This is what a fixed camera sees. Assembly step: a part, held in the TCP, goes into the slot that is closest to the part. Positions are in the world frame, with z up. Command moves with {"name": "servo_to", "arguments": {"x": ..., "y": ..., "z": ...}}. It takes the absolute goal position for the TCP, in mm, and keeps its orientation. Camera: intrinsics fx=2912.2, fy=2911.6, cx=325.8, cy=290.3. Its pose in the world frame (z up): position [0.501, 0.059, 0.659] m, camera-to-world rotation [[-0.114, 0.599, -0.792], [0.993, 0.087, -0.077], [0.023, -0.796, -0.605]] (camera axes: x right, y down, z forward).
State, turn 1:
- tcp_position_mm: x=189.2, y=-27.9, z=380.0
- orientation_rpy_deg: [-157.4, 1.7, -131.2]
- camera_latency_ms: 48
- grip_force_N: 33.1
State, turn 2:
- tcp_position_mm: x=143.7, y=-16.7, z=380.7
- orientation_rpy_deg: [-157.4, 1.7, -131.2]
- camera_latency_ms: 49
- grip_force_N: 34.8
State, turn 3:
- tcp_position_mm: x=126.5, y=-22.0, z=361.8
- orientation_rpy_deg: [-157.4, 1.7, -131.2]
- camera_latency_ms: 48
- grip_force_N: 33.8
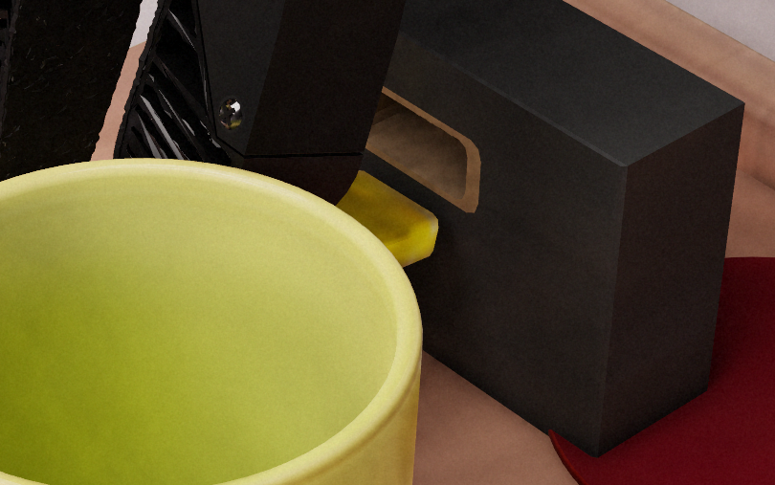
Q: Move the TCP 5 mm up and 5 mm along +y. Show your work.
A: Now at x=126.5, y=-22.0, z=361.8
Move by x=0.0, y=5.0, z=5.0
x: 126.5 + 0.0 = 126.5
y: -22.0 + 5.0 = -17.0
z: 361.8 + 5.0 = 366.8
So: {"name": "servo_to", "arguments": {"x": 126.5, "y": -17.0, "z": 366.8}}
